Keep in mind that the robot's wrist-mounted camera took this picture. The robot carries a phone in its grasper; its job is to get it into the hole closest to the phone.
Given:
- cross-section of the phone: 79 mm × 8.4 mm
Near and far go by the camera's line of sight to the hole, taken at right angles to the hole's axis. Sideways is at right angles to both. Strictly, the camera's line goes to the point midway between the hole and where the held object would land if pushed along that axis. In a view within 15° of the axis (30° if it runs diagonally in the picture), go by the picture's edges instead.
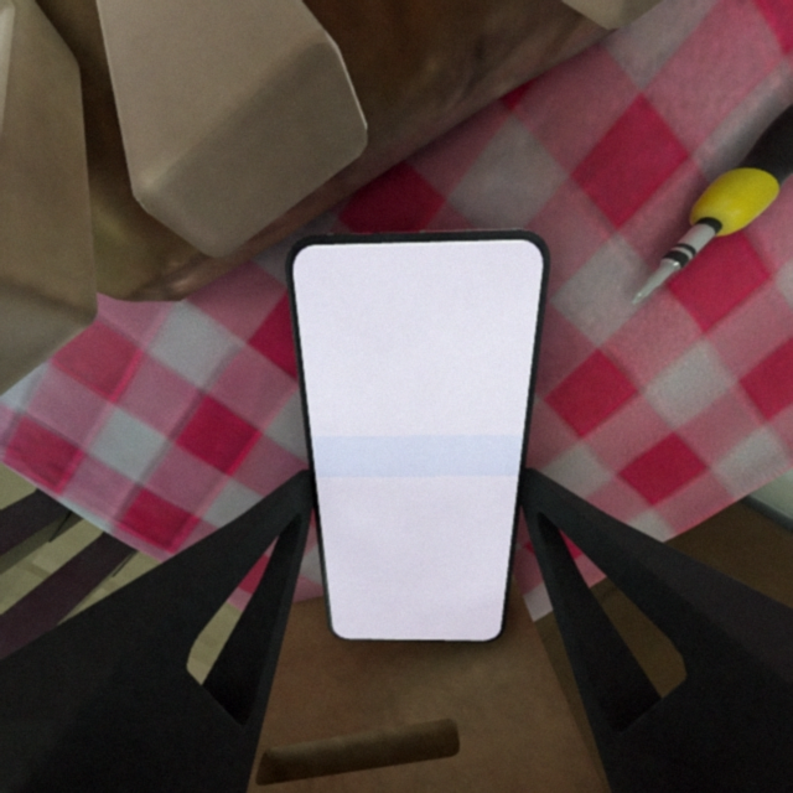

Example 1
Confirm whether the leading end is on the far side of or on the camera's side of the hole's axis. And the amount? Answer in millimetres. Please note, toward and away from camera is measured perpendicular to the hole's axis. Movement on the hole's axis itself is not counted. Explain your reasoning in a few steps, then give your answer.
Leading end at (415, 634), hole at (354, 752)
Gap along the axis ≈ 8.6 mm
Pushed straight in, it lands at (420, 646)
Its miss has a component of 24.9 px away from the camera
Scale that way ≈ 2.65 px/mm
Offset = 24.9 / 2.65 = 9.4 mm
Final answer: Far side, 9.4 mm
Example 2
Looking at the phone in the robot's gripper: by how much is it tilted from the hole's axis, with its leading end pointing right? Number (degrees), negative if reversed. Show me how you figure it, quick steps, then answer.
Leading end at (415, 634)
50 mm back along its center line: (415, 545)
If it were straight, that would be at (381, 554)
The difference has a component of 32.1 px right
At about 2.53 px/mm, that's 32.1 / 2.53 = 12.7 mm
Its tail end leans asin(12.7 / 50) = 15° that way, so its leading end points left
Final answer: -15
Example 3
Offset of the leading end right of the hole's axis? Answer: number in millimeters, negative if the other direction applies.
40.0
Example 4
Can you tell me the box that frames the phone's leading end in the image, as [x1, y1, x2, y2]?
[338, 624, 494, 644]
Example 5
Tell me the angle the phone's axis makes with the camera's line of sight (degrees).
34°
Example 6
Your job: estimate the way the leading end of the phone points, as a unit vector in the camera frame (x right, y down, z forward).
[0.02, 0.96, 0.28]
